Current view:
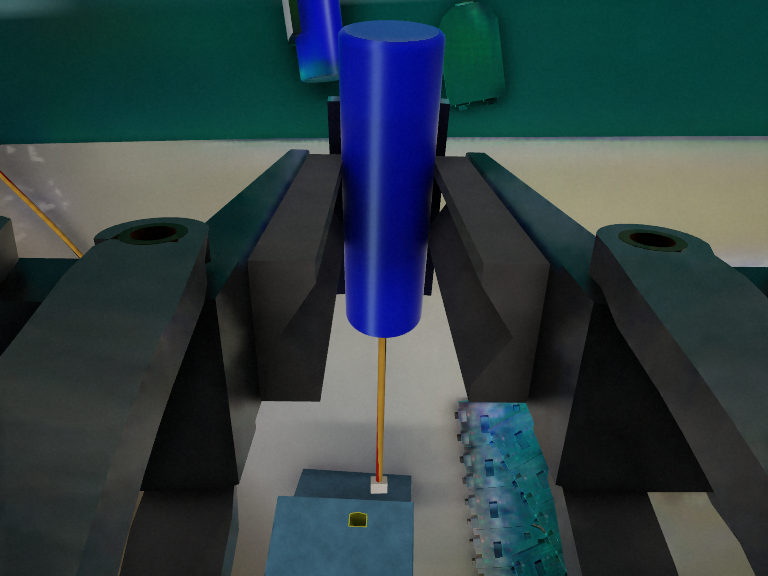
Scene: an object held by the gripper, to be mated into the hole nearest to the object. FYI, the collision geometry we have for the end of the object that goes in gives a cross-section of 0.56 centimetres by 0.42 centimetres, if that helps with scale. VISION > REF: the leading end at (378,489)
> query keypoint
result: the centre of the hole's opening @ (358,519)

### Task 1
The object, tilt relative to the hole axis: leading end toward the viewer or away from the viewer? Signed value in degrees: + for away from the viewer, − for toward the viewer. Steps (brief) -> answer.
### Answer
If it were straight, the object would be seen about 19° from end-on
It's seen about 32° from end-on
Its back end leans 32 - 19 = 13° away from the viewer, so its leading end points toward the viewer
Answer: -13
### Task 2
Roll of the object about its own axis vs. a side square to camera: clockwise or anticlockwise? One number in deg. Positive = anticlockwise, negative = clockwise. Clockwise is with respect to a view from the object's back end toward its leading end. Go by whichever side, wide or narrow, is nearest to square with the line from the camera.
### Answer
+3
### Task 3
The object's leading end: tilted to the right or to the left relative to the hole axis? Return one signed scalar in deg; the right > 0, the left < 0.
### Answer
-2
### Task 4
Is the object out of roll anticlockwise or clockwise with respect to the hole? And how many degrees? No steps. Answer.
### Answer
anticlockwise, 5°
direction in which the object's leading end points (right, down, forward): [-0.02, 0.79, 0.61]
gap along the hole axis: 34.4 mm
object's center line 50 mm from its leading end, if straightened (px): (378,423)
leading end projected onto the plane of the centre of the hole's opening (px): (378,520)
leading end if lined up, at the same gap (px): (355,488)
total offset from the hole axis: 8.2 mm
